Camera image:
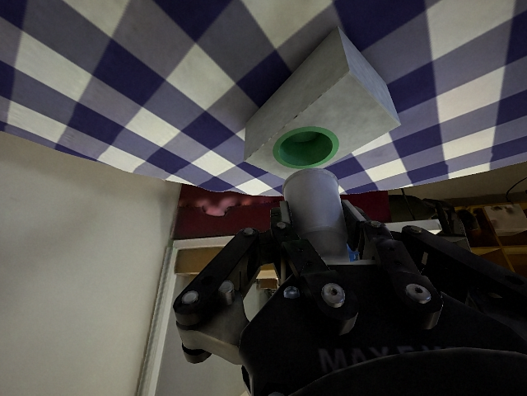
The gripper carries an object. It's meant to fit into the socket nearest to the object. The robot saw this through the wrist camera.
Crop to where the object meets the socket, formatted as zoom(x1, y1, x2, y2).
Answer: zoom(230, 90, 430, 290)
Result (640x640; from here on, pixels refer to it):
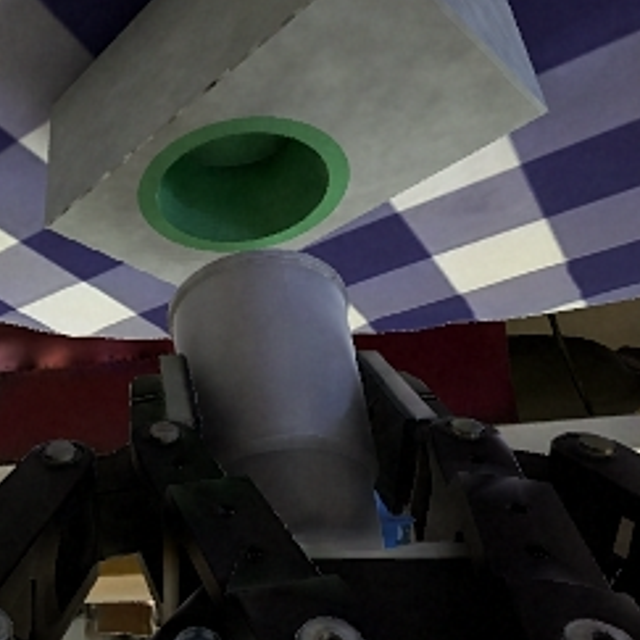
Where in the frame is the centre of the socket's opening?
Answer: (241, 193)
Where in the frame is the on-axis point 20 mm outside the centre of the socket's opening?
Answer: (247, 255)
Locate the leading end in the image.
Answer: (255, 312)
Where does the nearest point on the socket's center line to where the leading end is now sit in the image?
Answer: (252, 302)
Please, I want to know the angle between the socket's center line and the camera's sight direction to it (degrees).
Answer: 52 degrees
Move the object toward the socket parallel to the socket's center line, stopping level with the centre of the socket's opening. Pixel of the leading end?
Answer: (244, 205)
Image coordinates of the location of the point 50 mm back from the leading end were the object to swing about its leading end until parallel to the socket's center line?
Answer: (275, 508)
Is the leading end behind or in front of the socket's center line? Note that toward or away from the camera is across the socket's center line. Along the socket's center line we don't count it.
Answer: behind
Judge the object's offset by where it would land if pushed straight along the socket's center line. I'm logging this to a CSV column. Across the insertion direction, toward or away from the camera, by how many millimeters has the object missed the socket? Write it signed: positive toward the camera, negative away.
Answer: -5.6
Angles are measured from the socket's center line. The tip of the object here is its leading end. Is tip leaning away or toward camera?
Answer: away
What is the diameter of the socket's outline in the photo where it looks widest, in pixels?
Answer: 174 px
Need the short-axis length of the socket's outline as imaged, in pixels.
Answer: 107 px
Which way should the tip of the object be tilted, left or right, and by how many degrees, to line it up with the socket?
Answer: Right, 2 degrees
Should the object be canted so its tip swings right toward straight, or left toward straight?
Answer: Right
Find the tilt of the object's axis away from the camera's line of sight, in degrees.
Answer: 49 degrees
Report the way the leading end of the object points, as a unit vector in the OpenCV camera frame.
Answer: [0.01, -0.78, 0.63]
